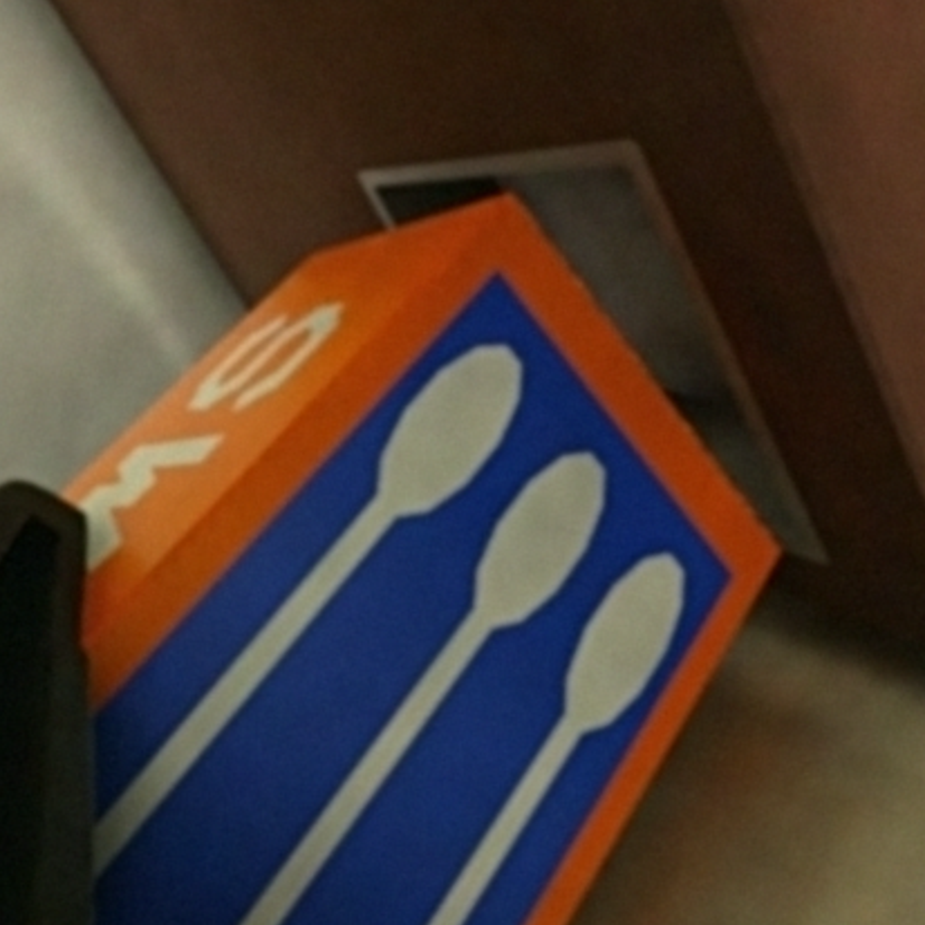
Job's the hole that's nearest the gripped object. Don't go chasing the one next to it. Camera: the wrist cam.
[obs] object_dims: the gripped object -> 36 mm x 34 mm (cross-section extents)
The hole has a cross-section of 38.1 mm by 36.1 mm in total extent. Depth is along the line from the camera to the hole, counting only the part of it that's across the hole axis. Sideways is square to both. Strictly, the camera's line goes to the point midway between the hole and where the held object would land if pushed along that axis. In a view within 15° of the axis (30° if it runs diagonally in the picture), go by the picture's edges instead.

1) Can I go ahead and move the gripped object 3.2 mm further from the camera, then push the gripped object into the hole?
No. Tilt the gripped object's tail end 6 degrees toward the top of the picture, pivoting on its leading end. Roll it 9 degrees clockwise, as seen from its tail end. Then make that move, and push it straight in.

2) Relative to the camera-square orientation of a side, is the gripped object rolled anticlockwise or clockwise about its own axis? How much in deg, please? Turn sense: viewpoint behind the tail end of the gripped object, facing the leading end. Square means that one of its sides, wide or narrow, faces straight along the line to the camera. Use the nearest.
27 degrees clockwise

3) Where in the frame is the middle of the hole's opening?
x=562, y=343

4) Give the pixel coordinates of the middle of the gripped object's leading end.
x=515, y=380

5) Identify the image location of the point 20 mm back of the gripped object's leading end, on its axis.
x=373, y=552

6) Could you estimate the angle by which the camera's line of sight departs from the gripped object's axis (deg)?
64

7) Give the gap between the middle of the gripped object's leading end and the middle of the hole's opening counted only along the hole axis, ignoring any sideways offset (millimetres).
8.0

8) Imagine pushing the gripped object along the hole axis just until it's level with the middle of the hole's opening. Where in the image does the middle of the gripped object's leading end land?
x=570, y=327
